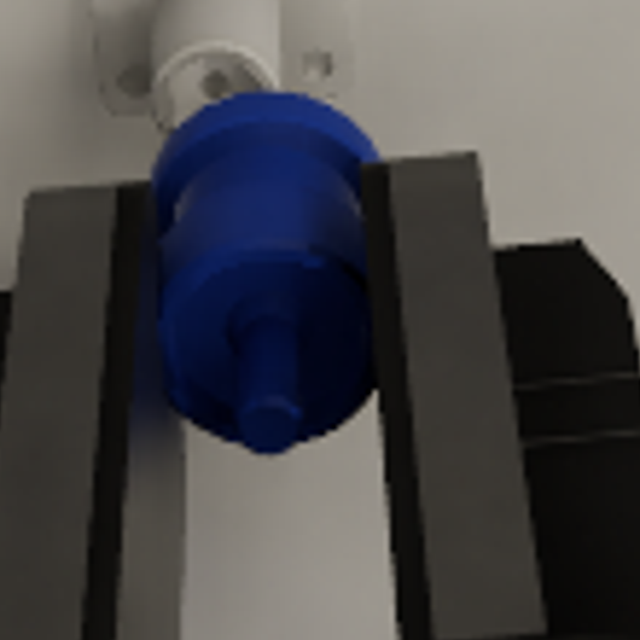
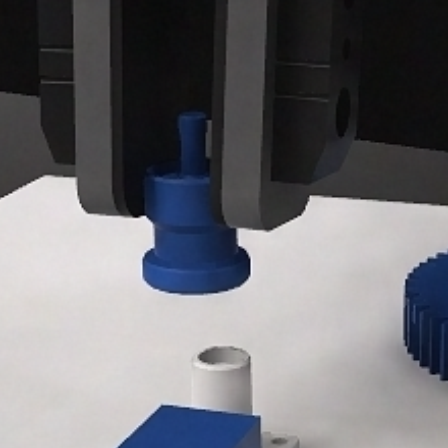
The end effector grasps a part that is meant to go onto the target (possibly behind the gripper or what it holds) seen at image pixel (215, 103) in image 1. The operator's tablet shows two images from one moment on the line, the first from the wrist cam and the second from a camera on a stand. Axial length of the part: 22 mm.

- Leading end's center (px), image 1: (268, 194)
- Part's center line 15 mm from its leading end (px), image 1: (268, 344)
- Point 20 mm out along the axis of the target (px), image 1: (213, 284)
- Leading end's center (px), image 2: (196, 278)
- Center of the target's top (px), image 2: (220, 356)
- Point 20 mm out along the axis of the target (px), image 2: (216, 215)
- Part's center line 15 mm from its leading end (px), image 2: (194, 170)
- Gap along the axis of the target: 10.9 mm
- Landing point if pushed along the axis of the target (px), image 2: (199, 353)
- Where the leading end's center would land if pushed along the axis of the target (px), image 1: (266, 100)

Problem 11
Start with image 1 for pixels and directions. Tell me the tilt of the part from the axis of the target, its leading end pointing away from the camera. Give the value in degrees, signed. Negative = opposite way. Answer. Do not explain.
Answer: -1

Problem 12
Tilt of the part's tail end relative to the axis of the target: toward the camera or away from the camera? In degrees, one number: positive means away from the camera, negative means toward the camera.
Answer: 1

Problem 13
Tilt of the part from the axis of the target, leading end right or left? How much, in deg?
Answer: 0 deg

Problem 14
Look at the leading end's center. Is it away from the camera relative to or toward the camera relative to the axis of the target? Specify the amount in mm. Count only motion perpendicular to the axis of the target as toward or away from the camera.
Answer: Toward, 0.2 mm

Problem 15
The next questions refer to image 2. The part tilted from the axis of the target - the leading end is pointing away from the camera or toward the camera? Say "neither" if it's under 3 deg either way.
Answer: neither
